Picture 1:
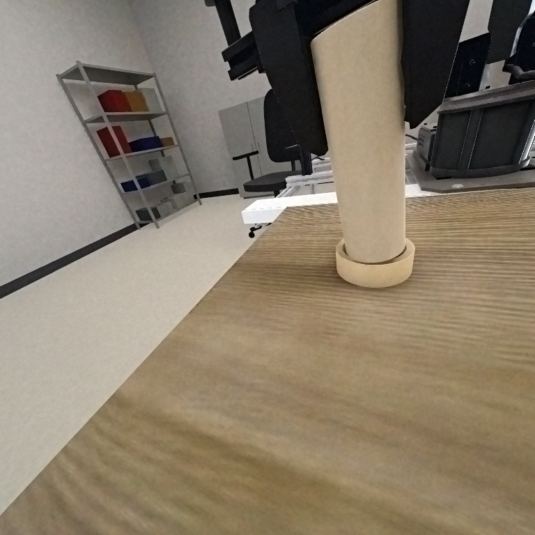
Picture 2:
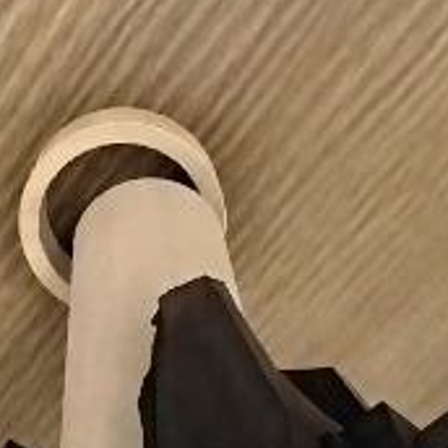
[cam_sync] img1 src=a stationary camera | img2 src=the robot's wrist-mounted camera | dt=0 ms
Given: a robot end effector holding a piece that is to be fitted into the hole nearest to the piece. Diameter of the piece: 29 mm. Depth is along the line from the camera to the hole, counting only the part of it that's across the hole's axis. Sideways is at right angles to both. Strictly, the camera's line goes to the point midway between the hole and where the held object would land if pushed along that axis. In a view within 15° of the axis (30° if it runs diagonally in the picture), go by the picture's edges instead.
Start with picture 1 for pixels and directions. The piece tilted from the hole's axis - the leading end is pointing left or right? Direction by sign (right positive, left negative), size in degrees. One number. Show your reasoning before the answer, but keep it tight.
Leading end at [374, 246]
50 mm back along its center line: [365, 149]
If it were straight, that would be at [378, 144]
The difference has a component of 13.2 px left
At about 2.61 px/mm, that's 13.2 / 2.61 = 5.1 mm
Its rear end leans asin(5.1 / 50) = 6° that way, so its leading end points right
=> 6
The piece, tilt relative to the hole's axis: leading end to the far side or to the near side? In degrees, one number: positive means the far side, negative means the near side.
7
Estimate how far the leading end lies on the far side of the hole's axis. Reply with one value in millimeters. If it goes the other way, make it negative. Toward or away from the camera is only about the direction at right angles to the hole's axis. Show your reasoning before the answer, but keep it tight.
Picture 1: leading end at [374, 246], hole at [372, 246]
Picture 2: leading end at [148, 247], hole at [121, 226]
Let g be the gap along the axis, d the offset away from picture 1's camera, and s the offset to the right in picture 1
s ≈ 0.6 mm
In picture 1 it looks -0.2 mm out along the axis: 0.88 g + 0.47 d = -0.2
In picture 2 it looks 5.3 mm across the axis (right is positive): -0.83 d + 0.56 s = 5.3
Solving: g = 3.0 mm, d = -6.0 mm
=> -6.0
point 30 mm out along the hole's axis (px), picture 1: [374, 193]
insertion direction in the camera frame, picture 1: [0.20, 0.84, 0.50]
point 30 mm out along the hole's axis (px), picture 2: [118, 285]
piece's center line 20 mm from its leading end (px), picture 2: [153, 301]
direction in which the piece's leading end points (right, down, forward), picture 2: [0.01, -0.57, 0.82]
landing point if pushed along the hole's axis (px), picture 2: [148, 242]
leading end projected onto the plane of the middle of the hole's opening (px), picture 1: [373, 251]
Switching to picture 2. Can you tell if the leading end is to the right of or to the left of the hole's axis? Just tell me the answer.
right
